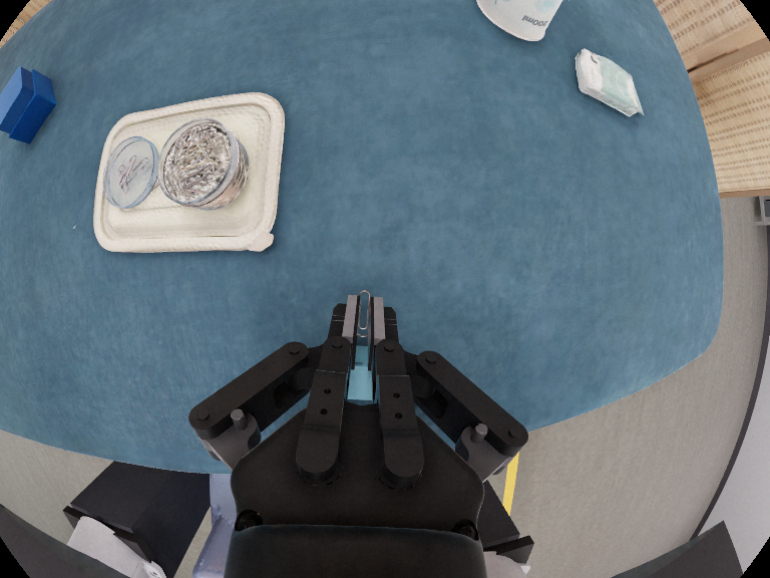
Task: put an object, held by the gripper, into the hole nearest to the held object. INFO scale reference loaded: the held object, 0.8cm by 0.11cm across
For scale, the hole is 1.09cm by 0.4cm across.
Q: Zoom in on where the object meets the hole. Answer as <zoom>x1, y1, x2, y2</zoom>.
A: <zoom>290, 280, 420, 410</zoom>
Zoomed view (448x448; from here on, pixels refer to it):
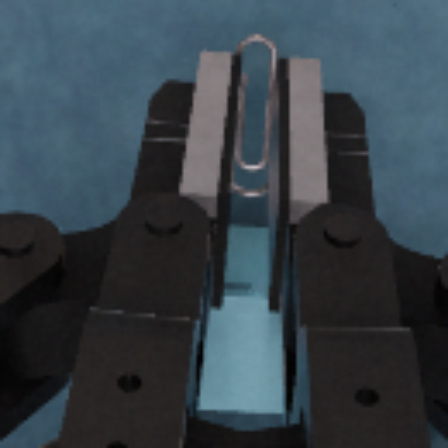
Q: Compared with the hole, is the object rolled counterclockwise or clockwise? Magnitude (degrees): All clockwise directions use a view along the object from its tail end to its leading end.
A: Hard to tell from this view: somewhere between 23.0° clockwise and 12.0° counterclockwise. I'd look again from closer, or from another side.
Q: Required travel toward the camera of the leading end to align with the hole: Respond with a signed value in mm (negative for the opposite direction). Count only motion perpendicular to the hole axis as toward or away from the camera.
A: -4
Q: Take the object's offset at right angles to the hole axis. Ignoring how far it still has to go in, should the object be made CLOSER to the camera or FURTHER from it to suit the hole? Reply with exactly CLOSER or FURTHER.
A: FURTHER
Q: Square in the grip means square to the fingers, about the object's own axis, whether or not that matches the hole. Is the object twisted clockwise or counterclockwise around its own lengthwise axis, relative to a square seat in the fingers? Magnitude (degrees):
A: Can't tell exactly from this view: somewhere between 10.0° clockwise and 24.0° counterclockwise. A closer look or another angle would help.
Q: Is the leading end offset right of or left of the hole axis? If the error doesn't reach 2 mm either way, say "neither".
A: neither
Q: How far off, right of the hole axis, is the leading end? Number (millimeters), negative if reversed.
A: 0
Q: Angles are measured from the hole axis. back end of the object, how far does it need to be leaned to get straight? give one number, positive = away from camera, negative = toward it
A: +6.3°
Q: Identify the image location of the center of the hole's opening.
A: (243, 287)
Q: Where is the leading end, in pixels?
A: (249, 196)
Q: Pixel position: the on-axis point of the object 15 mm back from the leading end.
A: (255, 112)
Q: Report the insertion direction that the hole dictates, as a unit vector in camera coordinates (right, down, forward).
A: [-0.08, 0.99, 0.09]
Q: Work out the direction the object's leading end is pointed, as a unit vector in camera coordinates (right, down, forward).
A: [-0.08, 0.98, 0.20]
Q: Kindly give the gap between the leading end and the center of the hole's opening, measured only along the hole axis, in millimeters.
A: 18
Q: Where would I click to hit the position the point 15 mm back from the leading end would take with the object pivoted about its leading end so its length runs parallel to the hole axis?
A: (255, 110)
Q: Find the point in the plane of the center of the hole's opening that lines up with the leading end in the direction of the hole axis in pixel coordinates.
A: (242, 295)
